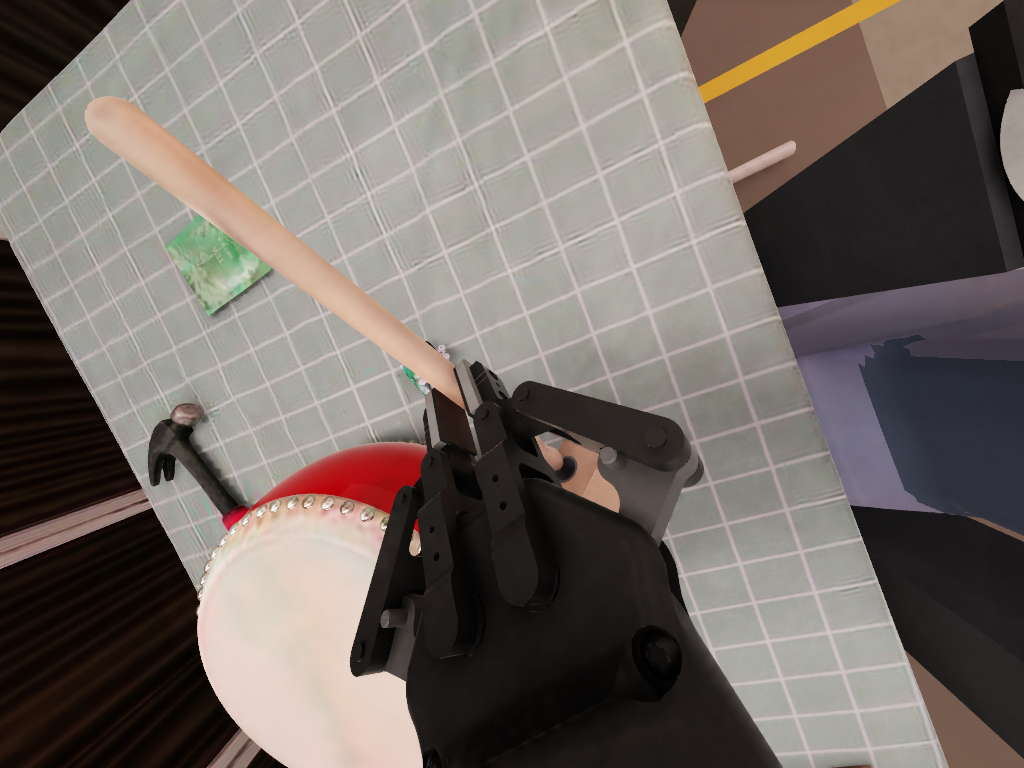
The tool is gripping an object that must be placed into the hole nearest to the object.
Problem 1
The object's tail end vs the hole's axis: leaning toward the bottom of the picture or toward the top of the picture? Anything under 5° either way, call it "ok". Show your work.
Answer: Leading end at [559, 465]
50 mm back along its center line: [510, 427]
If it were straight, that would be at [510, 428]
The difference has a component of 0.9 px toward the top of the picture
At about 1.7 px/mm, that's 0.9 / 1.7 = 0.5 mm
Its tail end leans asin(0.5 / 50) = 1° that way, so its leading end points toward the bottom of the picture
So: ok

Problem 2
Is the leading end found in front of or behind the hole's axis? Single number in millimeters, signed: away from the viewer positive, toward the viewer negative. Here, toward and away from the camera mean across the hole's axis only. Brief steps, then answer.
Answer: Leading end at [559, 465], hole at [564, 468]
Gap along the axis ≈ 1.6 mm
Pushed straight in, it lands at [561, 466]
Its miss has a component of 4.5 px away from the viewer
Scale that way ≈ 1.12 px/mm
Offset = 4.5 / 1.12 = 4.0 mm
So: 4.0

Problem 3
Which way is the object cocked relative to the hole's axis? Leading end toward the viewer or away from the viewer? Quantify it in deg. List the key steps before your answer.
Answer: Leading end at [559, 465]
50 mm back along its center line: [510, 427]
If it were straight, that would be at [510, 428]
The difference has a component of 0.3 px away from the viewer
At about 0.95 px/mm, that's 0.3 / 0.95 = 0.3 mm
Its tail end leans asin(0.3 / 50) = 0° that way
So: 0°
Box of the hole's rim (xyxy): [555, 458, 575, 480]
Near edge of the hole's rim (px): [572, 474]
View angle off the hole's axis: 44°
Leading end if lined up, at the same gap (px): [563, 467]
